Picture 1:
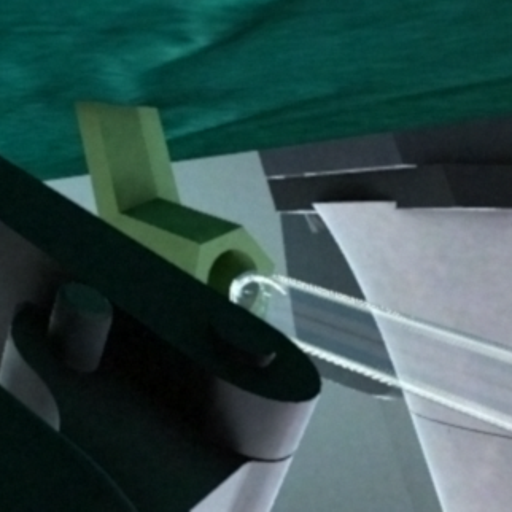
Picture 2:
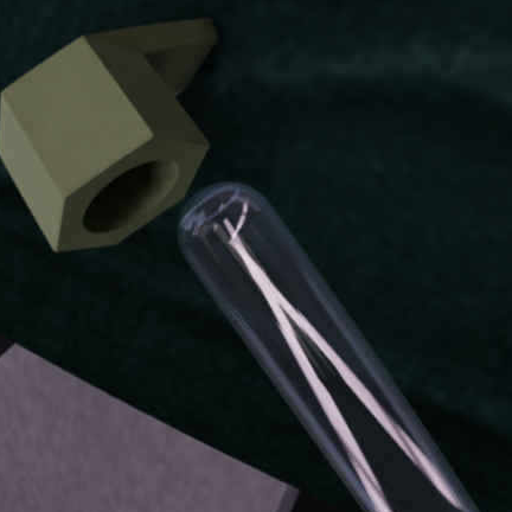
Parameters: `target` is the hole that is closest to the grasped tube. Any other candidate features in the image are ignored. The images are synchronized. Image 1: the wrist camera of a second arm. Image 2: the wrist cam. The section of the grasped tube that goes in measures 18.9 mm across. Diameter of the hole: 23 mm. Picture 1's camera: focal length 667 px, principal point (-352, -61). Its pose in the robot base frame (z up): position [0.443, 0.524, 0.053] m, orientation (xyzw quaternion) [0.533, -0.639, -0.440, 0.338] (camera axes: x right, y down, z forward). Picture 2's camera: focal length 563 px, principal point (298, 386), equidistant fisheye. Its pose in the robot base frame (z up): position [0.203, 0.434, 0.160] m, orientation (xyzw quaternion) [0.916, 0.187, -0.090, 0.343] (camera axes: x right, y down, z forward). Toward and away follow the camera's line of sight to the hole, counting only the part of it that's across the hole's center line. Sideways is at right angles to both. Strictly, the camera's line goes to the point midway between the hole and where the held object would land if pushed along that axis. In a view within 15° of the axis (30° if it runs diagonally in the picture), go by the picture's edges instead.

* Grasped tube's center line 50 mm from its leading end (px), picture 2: (351, 407)
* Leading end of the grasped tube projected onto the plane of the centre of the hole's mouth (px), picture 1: (202, 277)
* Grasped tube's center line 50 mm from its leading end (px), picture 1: (458, 370)
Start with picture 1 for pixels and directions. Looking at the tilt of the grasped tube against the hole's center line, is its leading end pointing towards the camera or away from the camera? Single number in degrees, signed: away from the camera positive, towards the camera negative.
-1
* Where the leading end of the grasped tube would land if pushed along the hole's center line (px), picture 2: (171, 152)
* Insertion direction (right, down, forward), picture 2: [-0.57, -0.82, -0.01]
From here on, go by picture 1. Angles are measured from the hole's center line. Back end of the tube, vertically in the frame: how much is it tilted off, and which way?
4°, up
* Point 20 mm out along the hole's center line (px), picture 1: (302, 312)
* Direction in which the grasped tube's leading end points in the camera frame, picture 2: [-0.57, -0.81, -0.08]
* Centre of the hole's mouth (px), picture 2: (131, 197)
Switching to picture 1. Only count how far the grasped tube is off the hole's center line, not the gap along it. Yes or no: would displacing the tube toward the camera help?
No
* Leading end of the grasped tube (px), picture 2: (200, 193)
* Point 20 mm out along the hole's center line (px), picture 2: (182, 272)
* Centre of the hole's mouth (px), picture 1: (233, 283)
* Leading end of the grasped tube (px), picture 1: (236, 292)
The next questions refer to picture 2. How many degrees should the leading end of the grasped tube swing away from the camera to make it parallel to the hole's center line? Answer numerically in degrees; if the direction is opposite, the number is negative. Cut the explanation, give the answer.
5
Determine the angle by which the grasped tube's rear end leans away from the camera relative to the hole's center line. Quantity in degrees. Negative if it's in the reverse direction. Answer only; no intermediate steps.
5
